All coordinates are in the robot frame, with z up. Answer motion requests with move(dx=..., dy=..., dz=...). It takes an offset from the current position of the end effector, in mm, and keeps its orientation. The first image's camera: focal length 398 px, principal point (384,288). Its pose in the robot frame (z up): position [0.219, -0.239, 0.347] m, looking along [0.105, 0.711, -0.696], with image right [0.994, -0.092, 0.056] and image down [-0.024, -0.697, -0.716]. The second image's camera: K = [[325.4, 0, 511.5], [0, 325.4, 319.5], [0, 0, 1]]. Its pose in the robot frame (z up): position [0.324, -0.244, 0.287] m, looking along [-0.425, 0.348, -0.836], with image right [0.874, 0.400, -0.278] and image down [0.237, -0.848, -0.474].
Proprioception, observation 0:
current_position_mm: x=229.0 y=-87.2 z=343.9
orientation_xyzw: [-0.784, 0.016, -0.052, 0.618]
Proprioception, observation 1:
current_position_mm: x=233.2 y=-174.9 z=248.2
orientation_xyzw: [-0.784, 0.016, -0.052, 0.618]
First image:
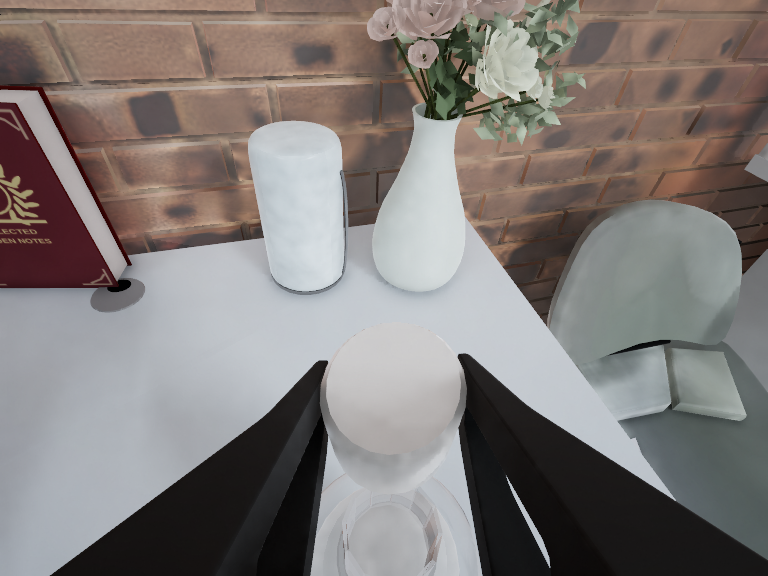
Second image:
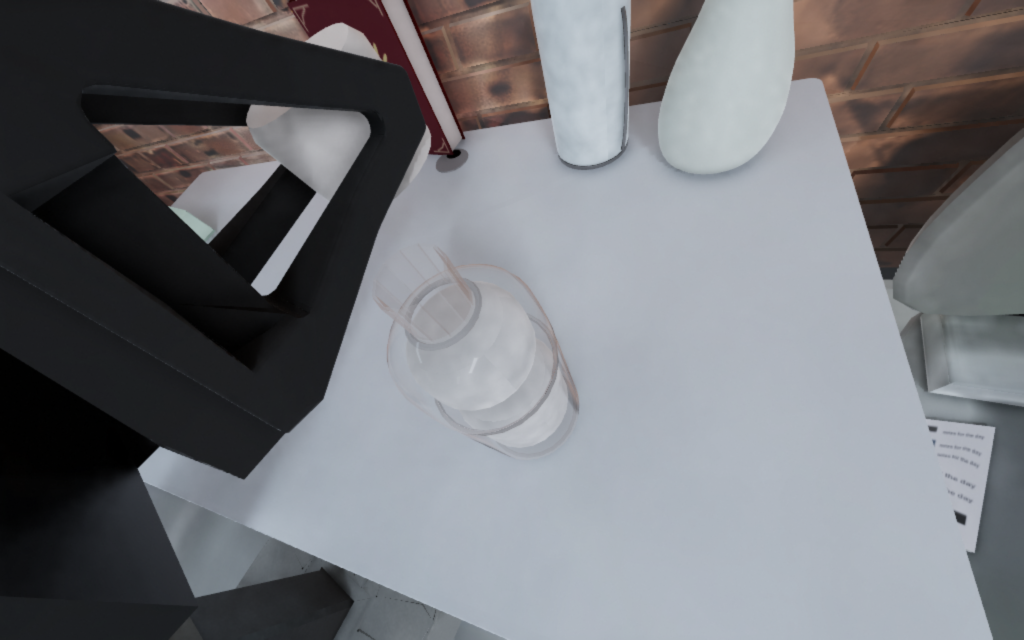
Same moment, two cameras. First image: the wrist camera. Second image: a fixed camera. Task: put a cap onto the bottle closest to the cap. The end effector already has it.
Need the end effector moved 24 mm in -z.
move(dx=0.0, dy=0.0, dz=-24.0)
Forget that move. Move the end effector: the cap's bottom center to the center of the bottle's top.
move(dx=0.3, dy=-18.6, dz=-32.8)
